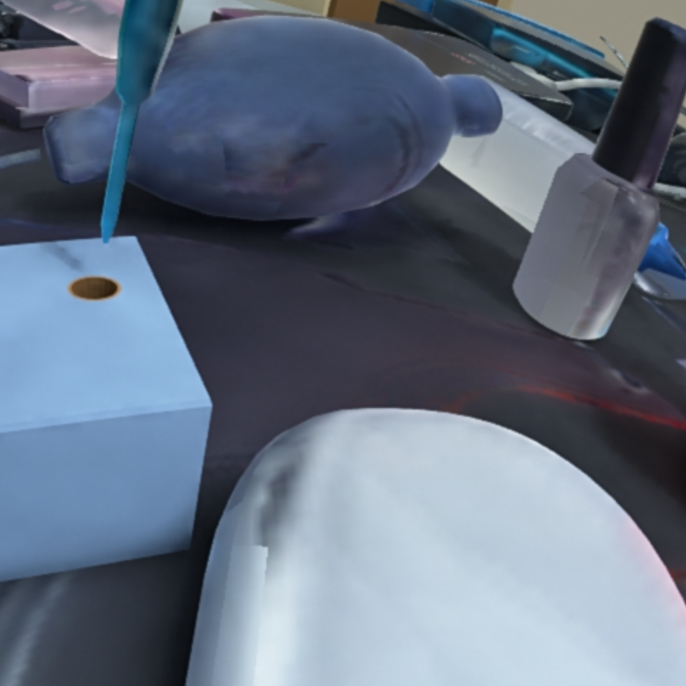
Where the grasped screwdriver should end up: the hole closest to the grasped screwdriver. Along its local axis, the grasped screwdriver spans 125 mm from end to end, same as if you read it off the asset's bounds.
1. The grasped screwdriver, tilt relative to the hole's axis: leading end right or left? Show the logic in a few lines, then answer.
Leading end at [105, 242]
20 mm back along its center line: [135, 82]
If it were straight, that would be at [116, 82]
The difference has a component of 18.4 px right
At about 9.35 px/mm, that's 18.4 / 9.35 = 2.0 mm
Its top leans asin(2.0 / 20) = 6° that way, so its leading end points left
Answer: Left

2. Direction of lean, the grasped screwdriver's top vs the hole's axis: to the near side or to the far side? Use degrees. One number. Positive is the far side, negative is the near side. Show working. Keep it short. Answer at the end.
If it were straight, the grasped screwdriver would be seen about 62° from end-on
It's seen about 65° from end-on
Its top leans 65 - 62 = 3° to the far side, so its leading end points to the near side
Answer: 3

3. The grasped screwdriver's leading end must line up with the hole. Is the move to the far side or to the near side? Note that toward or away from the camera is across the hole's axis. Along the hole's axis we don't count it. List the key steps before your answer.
Leading end at [105, 242], hole at [94, 287]
Gap along the axis ≈ 5.4 mm
Pushed straight in, it lands at [103, 280]
Its miss has a component of 7.5 px to the far side
Scale that way ≈ 4.15 px/mm
Offset = 7.5 / 4.15 = 1.8 mm
Answer: Near side
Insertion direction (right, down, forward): [-0.17, 0.67, 0.72]
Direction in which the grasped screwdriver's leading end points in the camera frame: [-0.26, 0.70, 0.67]
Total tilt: 6 deg
